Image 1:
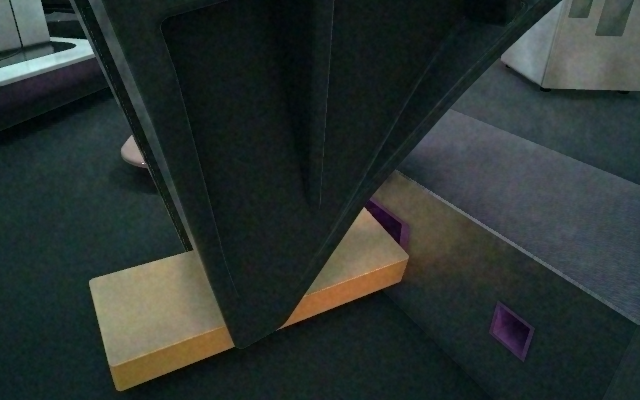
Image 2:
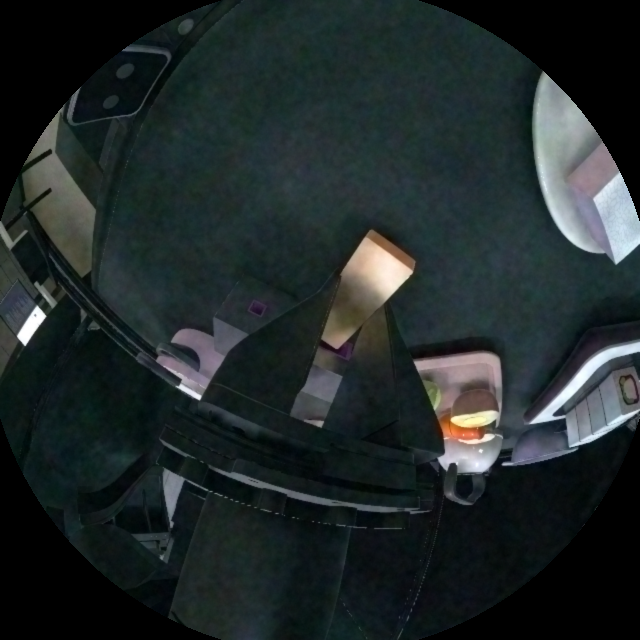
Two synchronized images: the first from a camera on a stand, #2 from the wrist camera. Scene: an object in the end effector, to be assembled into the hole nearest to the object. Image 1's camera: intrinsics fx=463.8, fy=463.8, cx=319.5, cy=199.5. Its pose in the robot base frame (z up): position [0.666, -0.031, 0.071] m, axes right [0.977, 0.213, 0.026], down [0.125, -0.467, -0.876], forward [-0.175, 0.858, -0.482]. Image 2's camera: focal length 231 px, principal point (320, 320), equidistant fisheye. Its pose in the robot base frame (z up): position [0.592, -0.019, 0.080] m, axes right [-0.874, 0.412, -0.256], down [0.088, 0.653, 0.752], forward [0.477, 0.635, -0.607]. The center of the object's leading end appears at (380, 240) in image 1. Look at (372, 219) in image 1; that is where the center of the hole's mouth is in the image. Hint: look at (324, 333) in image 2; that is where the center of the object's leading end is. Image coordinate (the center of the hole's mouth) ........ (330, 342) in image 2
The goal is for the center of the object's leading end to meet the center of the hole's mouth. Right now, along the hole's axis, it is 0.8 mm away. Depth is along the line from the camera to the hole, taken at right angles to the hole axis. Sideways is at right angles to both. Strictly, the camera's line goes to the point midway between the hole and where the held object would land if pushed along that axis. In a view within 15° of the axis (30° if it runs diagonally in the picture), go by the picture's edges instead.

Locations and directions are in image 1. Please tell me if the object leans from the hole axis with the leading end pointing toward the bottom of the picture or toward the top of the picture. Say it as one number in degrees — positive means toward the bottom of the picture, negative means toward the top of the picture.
-0.9
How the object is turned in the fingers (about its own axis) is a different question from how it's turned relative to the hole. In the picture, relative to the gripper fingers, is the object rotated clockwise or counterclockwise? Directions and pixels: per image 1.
It's rotated clockwise.
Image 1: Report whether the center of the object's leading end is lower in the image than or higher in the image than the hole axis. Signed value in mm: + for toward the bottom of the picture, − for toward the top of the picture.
6.5
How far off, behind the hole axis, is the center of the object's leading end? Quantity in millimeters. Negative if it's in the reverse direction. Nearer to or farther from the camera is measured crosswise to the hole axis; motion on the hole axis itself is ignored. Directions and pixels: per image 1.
-2.2
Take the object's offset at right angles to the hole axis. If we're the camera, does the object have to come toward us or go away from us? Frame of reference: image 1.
away from us
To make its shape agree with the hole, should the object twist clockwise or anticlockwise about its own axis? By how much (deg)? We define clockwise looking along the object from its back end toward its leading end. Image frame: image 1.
anticlockwise, 11.4°
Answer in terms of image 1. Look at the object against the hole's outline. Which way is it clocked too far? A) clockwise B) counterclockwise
A
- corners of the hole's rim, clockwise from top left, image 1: (350, 185), (402, 224), (397, 257), (348, 215)
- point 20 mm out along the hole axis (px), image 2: (344, 328)
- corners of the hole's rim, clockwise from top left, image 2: (314, 327), (349, 344), (345, 357), (309, 341)
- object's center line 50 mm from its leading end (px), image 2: (363, 285)
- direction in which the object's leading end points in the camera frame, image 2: [-0.36, 0.51, 0.78]
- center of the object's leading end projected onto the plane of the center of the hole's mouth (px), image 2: (323, 334)
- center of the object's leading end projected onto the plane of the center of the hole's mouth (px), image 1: (383, 239)
